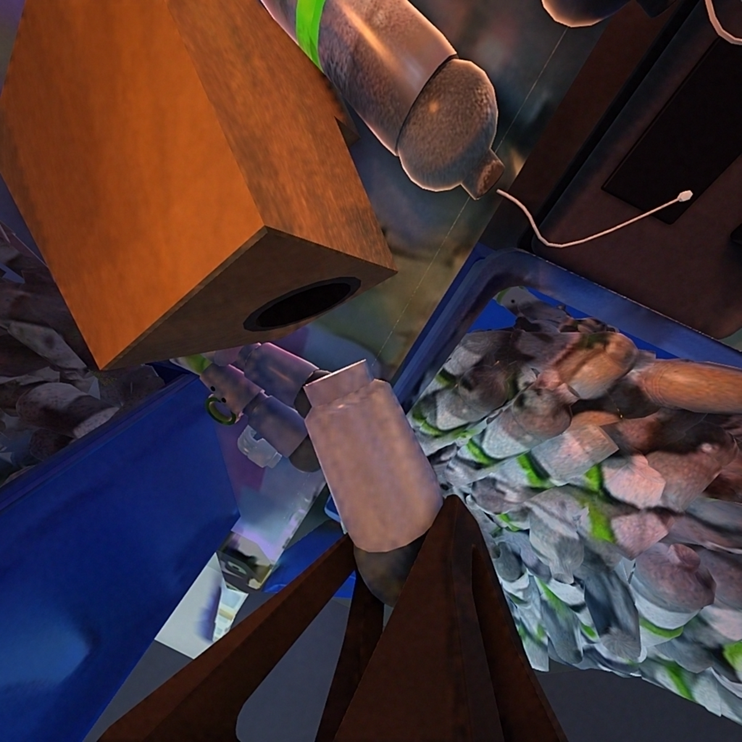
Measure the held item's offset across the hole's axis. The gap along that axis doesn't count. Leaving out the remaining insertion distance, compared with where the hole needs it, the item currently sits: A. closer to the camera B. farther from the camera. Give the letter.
A
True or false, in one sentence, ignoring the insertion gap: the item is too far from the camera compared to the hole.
False, it is not too far from the camera.
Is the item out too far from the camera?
No
